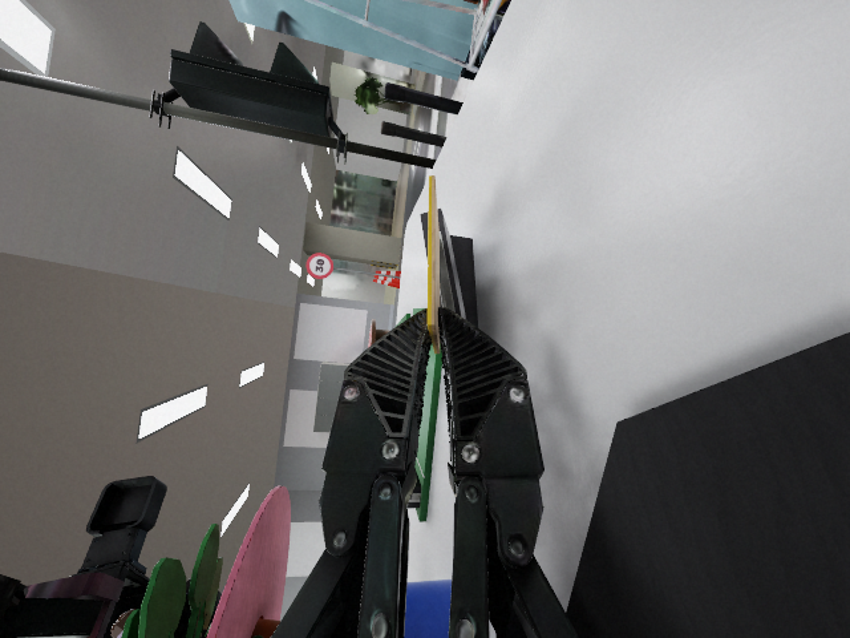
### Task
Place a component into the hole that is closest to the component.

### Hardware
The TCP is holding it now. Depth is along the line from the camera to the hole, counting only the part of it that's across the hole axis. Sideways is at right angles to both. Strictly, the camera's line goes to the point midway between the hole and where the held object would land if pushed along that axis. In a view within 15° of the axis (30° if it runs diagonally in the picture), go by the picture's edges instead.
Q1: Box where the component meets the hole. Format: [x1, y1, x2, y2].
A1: [290, 160, 510, 380]
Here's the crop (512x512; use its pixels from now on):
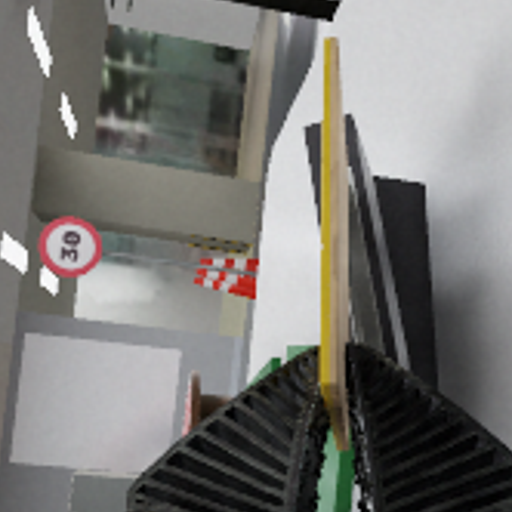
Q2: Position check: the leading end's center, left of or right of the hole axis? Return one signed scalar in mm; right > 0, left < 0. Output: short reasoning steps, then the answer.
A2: Leading end at [342, 307], hole at [363, 310]
Gap along the axis ≈ 4.3 mm
Pushed straight in, it lands at [346, 314]
Its miss has a component of 16.7 px left
Scale that way ≈ 4.01 px/mm
Offset = 16.7 / 4.01 = 4.2 mm
Answer: -4.2
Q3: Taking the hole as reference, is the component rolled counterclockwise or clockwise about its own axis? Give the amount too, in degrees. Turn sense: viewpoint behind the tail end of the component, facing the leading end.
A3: clockwise, 9°
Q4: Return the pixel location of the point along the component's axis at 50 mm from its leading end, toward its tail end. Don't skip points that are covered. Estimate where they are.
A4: [329, 194]
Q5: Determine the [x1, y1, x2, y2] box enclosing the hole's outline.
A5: [331, 183, 401, 456]
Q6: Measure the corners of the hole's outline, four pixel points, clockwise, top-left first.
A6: [331, 188], [352, 183], [401, 452], [376, 456]
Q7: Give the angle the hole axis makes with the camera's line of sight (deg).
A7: 27°
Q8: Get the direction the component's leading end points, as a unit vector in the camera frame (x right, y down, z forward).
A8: [0.08, 0.33, 0.94]
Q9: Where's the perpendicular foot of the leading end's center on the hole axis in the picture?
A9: [359, 302]
